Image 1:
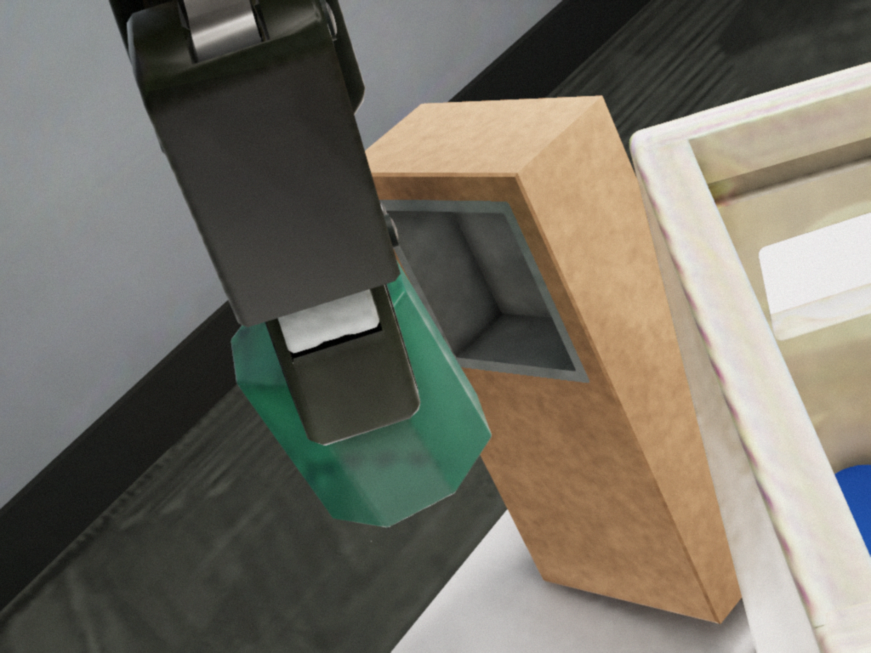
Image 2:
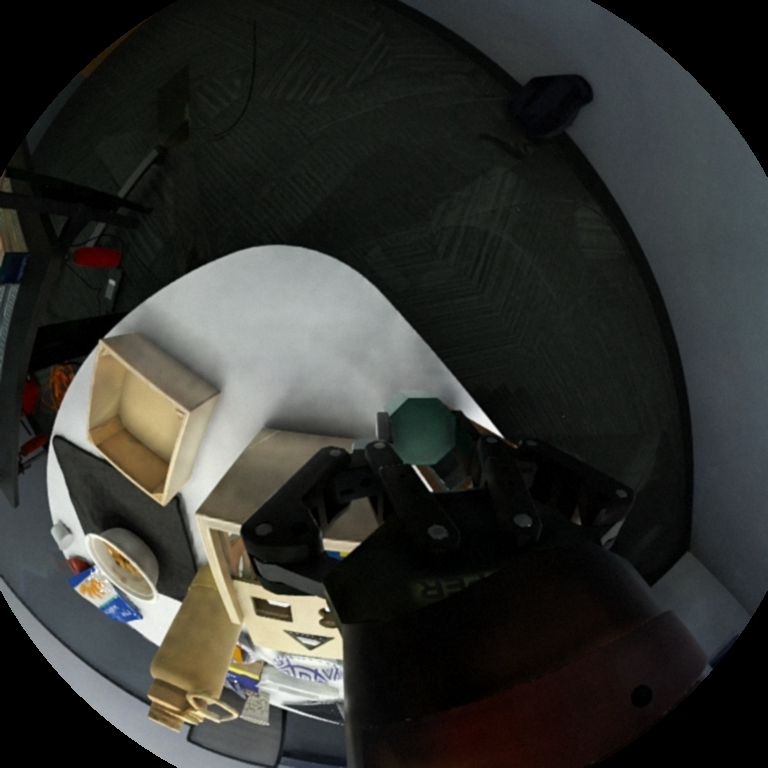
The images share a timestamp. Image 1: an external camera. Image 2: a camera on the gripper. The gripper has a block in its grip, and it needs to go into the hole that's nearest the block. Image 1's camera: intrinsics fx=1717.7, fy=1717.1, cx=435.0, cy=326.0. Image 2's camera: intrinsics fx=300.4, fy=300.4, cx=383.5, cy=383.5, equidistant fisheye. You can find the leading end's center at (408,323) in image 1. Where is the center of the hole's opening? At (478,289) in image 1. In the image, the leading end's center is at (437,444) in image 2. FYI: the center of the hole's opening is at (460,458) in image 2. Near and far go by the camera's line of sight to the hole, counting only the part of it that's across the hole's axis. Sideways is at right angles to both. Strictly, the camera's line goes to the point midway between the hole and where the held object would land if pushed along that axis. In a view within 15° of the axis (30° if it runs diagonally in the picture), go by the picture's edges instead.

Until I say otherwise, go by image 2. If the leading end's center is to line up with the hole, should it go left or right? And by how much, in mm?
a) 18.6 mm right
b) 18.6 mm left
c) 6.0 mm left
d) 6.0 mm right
d
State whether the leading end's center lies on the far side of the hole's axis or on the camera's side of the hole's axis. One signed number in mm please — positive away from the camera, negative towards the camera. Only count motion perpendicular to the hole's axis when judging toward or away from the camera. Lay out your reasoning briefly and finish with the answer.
Image 2: leading end at (437,444), hole at (460,458)
Image 1: leading end at (408,323), hole at (478,289)
Let g be the gap along the axis, d the offset away from image 2's camera, and s the offset to the right in image 2
s ≈ -6.0 mm
In image 2 it looks 15.3 mm out along the axis: 0.84 g + 0.55 d + 0.01 s = 15.3
In image 1 it looks -4.9 mm across the axis (down is positive): 0.82 d - 0.58 s = -4.9
Solving: g = 25.0 mm, d = -10.2 mm
Final answer: -10.2
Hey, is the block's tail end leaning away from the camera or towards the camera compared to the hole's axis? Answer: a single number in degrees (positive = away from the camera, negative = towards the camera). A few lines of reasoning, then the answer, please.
If it were straight, the block would be seen about 62° from end-on
It's seen about 68° from end-on
Its tail end leans 68 - 62 = 6° away from the camera, so its leading end points towards the camera
Final answer: 6
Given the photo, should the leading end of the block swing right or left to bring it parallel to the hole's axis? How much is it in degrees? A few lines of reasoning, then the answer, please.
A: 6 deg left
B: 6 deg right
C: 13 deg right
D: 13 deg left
Leading end at (437,444)
30 mm back along its center line: (404,410)
If it were straight, that would be at (409,408)
The difference has a component of 5.1 px left
At about 1.72 px/mm, that's 5.1 / 1.72 = 3.0 mm
Its tail end leans asin(3.0 / 30) = 6° that way, so its leading end points right
Final answer: A
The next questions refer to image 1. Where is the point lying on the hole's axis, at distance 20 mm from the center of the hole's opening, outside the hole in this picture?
(420,343)
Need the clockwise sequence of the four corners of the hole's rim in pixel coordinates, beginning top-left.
(382,210), (503,213), (576,371), (455,357)
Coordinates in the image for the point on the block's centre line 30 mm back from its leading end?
(330,427)
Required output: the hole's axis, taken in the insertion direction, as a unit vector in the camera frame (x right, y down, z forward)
[0.62, -0.59, 0.51]
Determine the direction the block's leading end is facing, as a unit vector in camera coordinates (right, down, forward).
[0.51, -0.69, 0.52]
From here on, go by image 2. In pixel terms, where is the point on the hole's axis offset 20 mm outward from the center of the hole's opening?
(444,438)
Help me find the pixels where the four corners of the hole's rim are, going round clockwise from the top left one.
(428,465), (468,431), (496,449), (449,490)
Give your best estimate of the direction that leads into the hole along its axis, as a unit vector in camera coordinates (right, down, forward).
[0.61, 0.76, 0.23]
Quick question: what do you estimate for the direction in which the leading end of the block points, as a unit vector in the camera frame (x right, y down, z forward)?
[0.69, 0.71, 0.11]
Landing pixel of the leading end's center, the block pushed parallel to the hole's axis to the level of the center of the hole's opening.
(458,470)
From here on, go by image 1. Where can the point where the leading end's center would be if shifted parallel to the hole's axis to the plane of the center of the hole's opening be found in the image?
(482,254)
